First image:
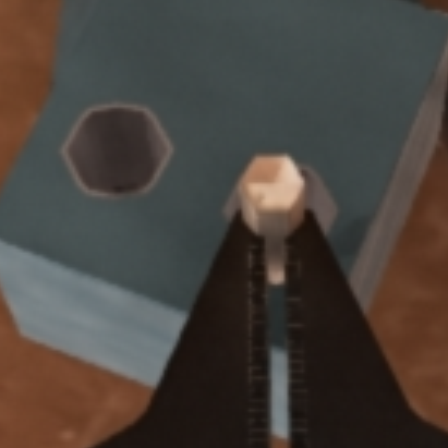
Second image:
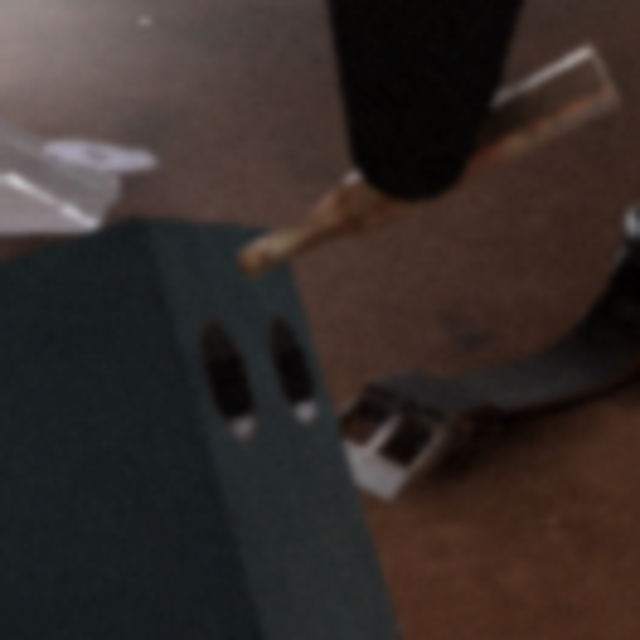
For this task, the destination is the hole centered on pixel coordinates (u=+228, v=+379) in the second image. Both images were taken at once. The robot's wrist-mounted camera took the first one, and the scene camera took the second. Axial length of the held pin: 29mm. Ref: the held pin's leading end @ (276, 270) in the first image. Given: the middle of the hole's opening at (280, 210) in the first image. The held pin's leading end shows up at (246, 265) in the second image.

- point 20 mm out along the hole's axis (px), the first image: (277, 109)
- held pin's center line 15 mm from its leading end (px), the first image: (274, 230)
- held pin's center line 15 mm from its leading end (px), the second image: (427, 169)
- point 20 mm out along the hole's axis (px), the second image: (487, 297)
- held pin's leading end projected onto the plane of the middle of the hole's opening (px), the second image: (188, 284)
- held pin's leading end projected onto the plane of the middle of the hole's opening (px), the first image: (277, 290)
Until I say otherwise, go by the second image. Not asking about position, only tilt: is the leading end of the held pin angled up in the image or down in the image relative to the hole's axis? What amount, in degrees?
9° down
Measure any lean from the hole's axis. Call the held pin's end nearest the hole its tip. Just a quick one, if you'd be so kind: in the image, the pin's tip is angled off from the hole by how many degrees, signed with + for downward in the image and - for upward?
+9°
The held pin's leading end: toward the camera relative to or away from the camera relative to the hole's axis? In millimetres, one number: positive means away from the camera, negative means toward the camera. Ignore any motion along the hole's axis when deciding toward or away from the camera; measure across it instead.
-2.1
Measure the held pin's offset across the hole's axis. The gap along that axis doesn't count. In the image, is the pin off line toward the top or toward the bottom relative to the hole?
Toward the top
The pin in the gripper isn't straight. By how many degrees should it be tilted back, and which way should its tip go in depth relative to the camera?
3°, tip toward the camera
